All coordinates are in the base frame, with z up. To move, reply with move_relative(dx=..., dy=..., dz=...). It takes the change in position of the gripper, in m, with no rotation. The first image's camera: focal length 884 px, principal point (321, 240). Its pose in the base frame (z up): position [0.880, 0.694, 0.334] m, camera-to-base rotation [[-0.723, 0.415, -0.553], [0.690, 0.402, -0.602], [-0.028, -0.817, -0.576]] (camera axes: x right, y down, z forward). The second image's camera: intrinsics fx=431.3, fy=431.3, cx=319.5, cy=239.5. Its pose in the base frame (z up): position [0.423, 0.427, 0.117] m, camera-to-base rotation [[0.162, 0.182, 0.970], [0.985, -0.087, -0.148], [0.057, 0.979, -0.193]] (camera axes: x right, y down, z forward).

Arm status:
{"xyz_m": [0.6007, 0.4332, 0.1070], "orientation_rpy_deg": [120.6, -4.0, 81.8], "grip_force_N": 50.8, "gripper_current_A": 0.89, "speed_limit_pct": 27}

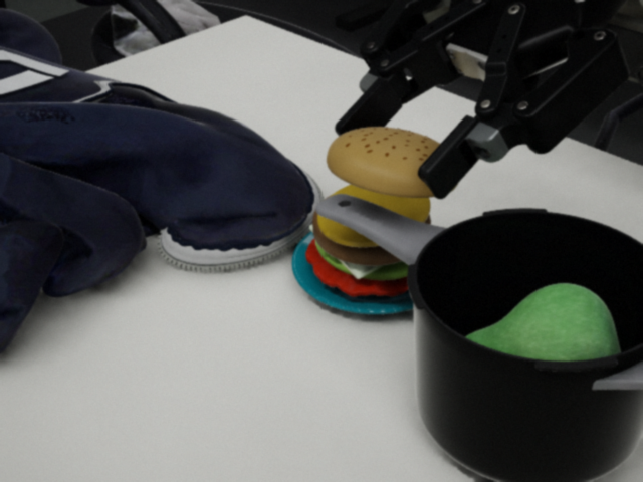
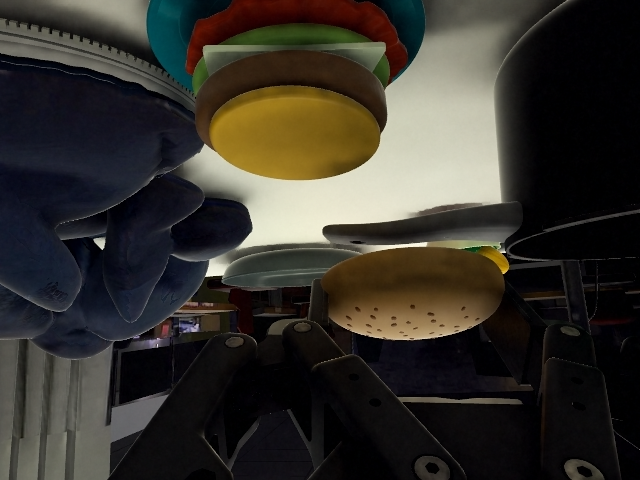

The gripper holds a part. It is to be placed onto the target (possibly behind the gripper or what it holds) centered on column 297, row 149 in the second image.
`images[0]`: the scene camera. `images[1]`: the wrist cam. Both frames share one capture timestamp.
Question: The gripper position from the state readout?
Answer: [0.6007, 0.4332, 0.1070]
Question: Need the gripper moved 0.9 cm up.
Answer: move_relative(dx=0.0000, dy=0.0000, dz=0.0090)
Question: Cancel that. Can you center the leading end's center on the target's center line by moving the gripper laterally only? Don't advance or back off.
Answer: move_relative(dx=-0.0252, dy=-0.0354, dz=0.0000)
